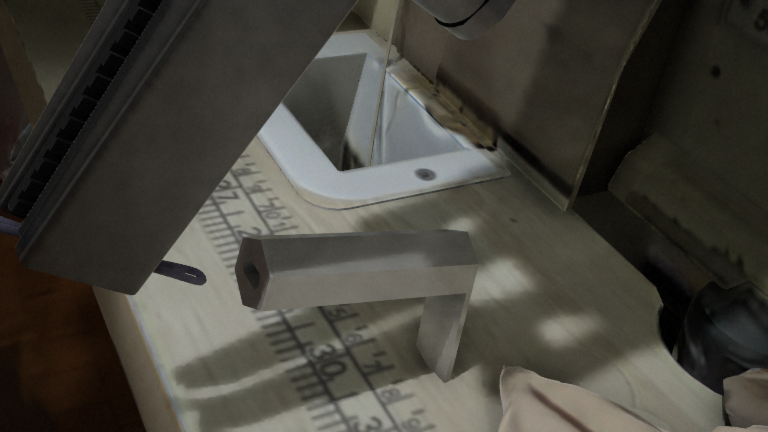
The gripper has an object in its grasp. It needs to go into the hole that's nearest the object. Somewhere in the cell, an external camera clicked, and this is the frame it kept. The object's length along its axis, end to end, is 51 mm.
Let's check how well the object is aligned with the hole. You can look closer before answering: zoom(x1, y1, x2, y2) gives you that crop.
zoom(100, 200, 280, 380)
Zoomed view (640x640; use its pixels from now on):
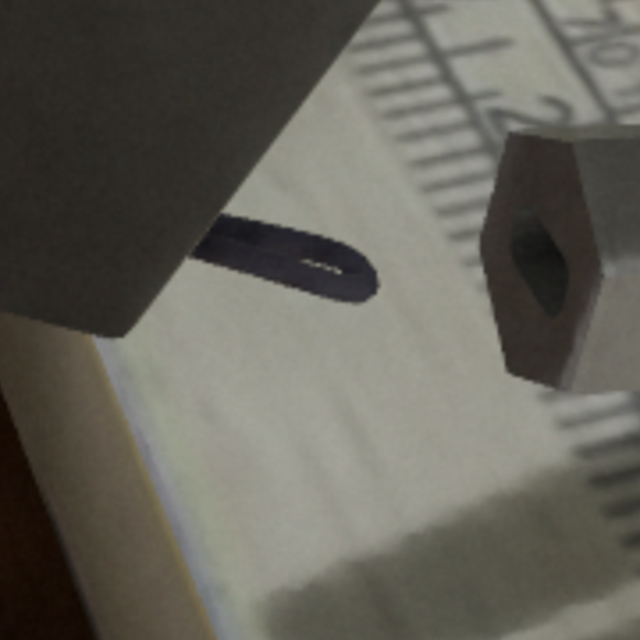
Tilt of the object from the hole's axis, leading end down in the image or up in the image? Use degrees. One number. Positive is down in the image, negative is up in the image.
15
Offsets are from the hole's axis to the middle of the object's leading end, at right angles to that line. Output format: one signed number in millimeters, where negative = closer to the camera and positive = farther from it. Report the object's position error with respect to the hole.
3
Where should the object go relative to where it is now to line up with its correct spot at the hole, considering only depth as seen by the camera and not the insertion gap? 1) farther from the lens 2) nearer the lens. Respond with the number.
2
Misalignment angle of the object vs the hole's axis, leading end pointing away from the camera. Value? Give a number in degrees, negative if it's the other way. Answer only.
14
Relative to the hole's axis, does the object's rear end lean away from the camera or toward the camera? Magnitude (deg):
toward, 14°
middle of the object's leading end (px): [374, 279]
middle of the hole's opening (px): [538, 260]
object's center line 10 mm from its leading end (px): [220, 238]
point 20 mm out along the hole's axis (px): [182, 282]
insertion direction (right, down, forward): [0.82, -0.02, 0.57]
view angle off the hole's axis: 64°
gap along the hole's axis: 8 mm
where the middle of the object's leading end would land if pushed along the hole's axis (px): [518, 270]
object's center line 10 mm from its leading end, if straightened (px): [194, 290]
